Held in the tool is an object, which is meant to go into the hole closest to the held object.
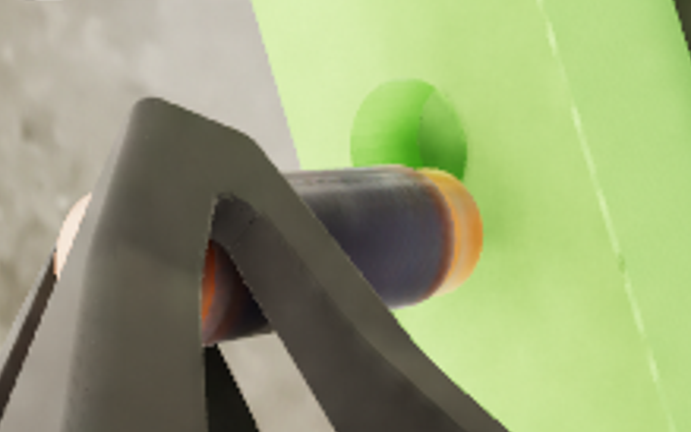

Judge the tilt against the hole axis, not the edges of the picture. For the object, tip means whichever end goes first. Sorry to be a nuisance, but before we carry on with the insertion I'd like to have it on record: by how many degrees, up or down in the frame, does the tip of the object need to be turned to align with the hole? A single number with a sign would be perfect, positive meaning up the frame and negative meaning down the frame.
+3°

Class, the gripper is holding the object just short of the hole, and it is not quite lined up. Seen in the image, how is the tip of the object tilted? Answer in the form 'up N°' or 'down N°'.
down 3°

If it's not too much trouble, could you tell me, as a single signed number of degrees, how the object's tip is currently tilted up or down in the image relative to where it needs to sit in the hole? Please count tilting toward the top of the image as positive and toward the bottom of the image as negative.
-3°

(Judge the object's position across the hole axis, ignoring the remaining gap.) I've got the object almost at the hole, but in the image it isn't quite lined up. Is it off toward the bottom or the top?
bottom

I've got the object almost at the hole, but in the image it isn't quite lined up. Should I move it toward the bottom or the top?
top

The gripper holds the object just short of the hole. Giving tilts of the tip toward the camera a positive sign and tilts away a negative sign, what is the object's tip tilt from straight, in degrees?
-2°

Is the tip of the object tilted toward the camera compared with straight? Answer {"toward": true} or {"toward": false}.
{"toward": false}

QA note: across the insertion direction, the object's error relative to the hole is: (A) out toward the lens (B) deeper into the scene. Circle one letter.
A

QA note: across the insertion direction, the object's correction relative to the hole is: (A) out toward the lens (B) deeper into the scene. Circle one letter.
B

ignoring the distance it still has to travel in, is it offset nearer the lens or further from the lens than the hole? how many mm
nearer the lens, 8 mm
